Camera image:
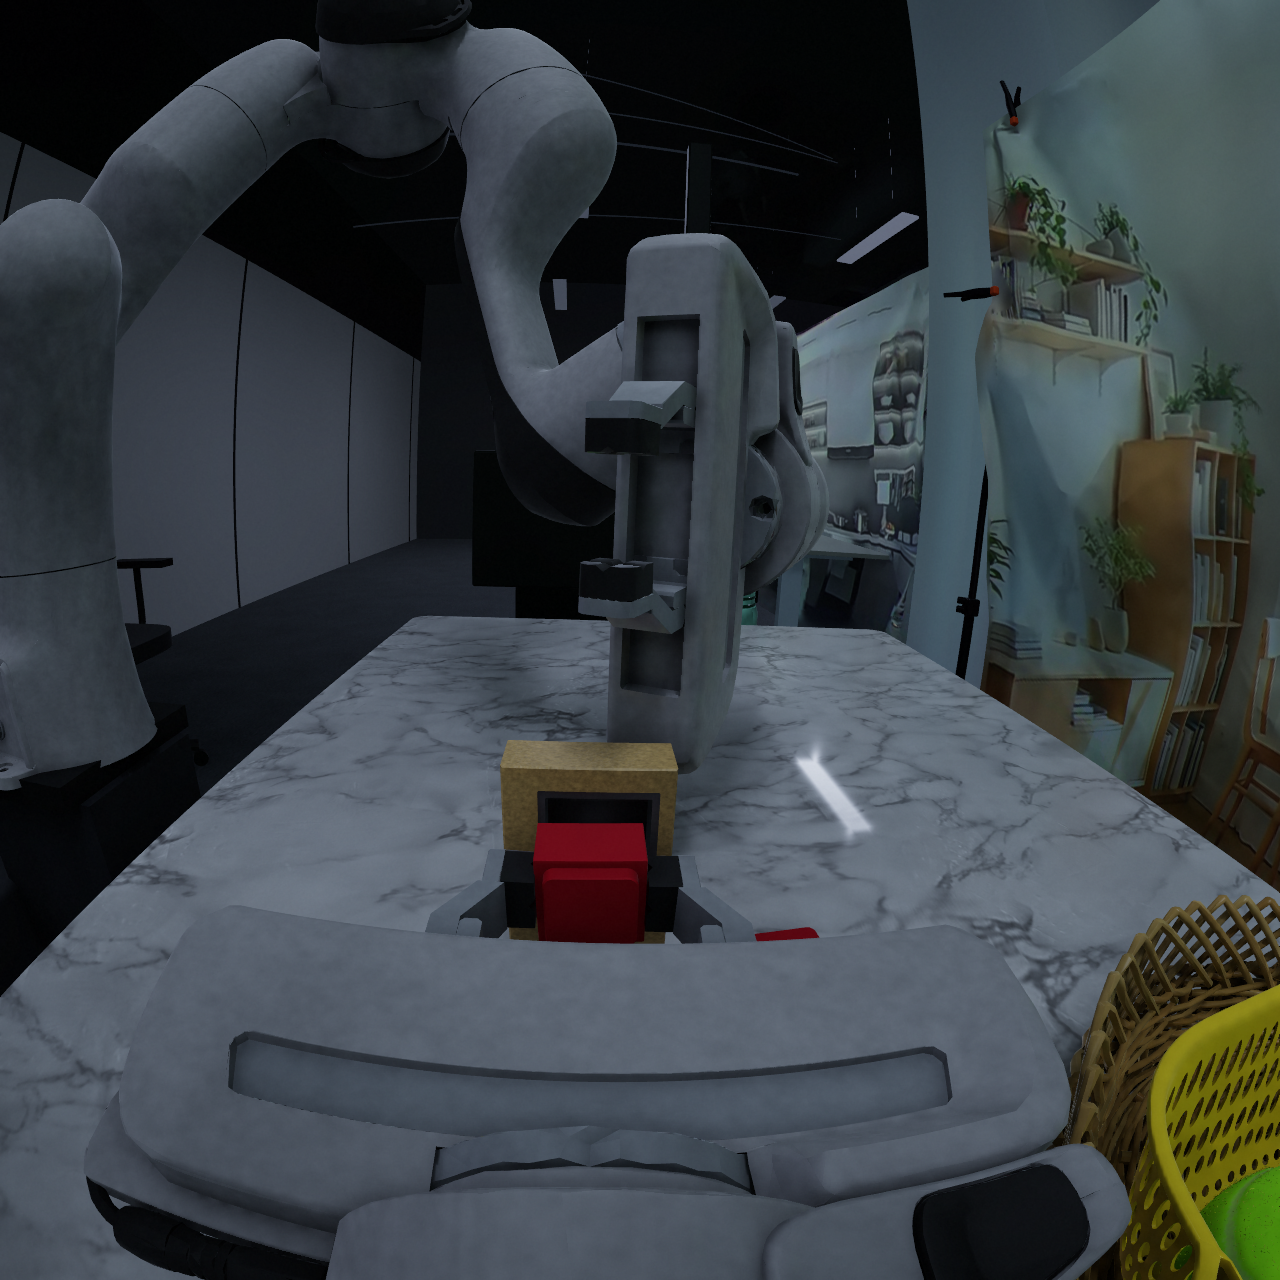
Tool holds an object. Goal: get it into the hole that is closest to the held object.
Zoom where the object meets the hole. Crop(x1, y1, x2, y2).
crop(480, 710, 690, 920)
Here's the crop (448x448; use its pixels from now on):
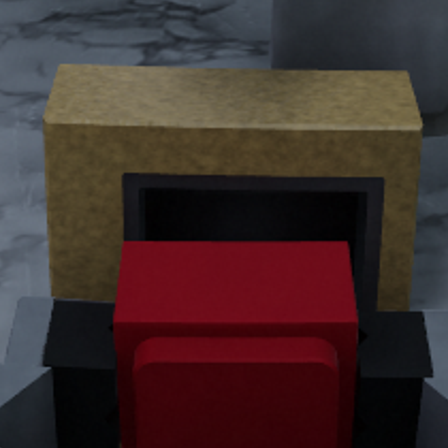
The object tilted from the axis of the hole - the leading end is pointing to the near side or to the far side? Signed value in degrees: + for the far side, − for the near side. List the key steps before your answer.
If it were straight, the object would be seen about 33° from end-on
It's seen about 37° from end-on
Its rear end leans 37 - 33 = 4° to the far side, so its leading end points to the near side
Answer: -4
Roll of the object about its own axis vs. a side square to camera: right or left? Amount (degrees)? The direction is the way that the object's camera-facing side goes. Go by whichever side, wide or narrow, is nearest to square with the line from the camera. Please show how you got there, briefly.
Across its leading end, its midline runs from (127, 328) to (344, 328)
Square to the camera, that would run from (127, 328) to (344, 329)
So it's rolled about 0°
Answer: 0 deg
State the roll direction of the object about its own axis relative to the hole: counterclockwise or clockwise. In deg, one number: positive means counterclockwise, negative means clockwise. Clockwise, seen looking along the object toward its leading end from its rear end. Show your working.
Across its leading end, its midline runs from (127, 328) to (344, 328)
Matched to the hole, that would run from (127, 327) to (344, 330)
So it's rolled about 1° counterclockwise
Answer: 1
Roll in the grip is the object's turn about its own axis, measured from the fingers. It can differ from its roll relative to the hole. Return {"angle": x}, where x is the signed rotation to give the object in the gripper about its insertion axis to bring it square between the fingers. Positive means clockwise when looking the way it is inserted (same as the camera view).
{"angle": 2}
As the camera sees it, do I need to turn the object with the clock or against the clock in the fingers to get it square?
with
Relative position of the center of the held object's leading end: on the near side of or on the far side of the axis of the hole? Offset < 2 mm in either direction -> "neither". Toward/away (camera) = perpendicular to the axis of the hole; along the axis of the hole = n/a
neither
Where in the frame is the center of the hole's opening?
(251, 287)
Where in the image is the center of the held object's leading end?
(236, 329)
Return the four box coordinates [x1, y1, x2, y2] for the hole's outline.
[138, 187, 368, 377]
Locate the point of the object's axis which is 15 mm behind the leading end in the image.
(236, 394)
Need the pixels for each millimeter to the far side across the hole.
5.5
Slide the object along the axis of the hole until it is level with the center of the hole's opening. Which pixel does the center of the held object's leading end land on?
(236, 285)
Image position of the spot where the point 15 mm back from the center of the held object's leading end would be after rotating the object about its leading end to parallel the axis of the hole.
(236, 388)
